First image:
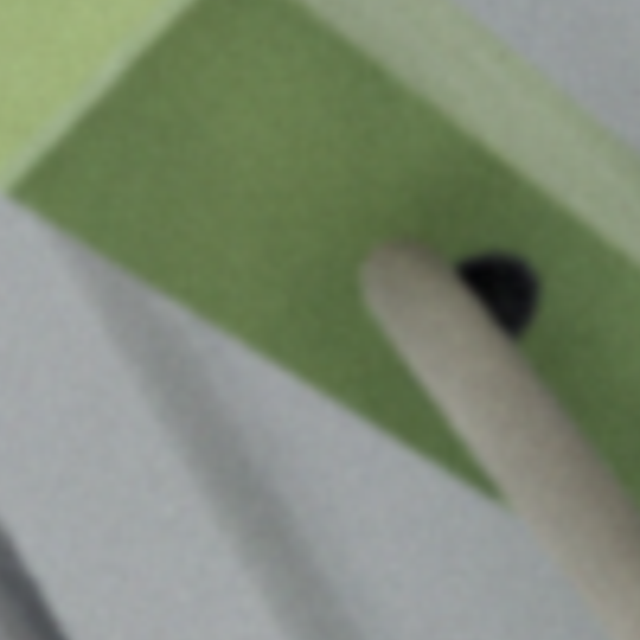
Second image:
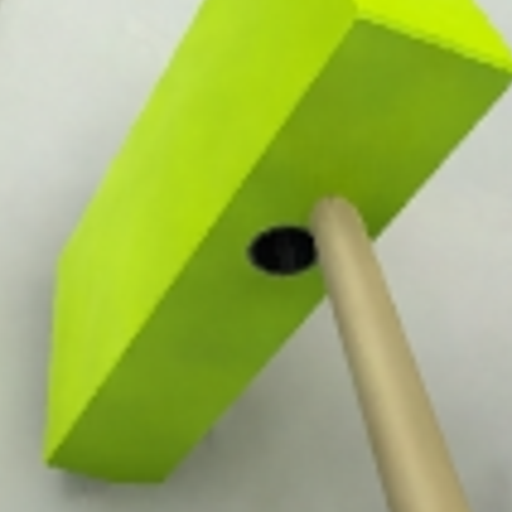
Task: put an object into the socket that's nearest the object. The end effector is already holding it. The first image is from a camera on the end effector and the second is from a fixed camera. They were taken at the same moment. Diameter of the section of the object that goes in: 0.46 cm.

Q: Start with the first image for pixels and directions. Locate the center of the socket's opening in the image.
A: (476, 311)

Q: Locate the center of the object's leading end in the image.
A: (393, 264)

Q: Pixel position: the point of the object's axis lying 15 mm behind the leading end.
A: (543, 465)

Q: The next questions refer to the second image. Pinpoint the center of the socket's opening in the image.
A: (285, 251)

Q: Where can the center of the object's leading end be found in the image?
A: (330, 208)

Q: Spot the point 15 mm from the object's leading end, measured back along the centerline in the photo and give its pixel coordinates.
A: (378, 353)

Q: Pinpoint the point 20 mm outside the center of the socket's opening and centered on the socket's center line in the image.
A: (334, 459)

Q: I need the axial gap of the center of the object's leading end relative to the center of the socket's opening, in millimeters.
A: 2 mm

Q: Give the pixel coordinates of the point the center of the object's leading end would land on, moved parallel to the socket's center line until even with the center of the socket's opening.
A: (327, 196)

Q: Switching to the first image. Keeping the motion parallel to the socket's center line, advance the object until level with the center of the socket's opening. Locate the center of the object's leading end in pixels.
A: (377, 245)

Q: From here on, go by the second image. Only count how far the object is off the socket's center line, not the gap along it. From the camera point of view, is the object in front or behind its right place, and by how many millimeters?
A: In front, 6 mm

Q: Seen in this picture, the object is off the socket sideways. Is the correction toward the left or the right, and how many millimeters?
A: Toward the left, 5 mm

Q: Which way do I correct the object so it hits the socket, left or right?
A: left

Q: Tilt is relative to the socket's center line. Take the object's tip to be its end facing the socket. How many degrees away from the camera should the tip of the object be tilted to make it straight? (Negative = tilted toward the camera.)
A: -3°

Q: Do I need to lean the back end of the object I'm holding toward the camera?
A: No.
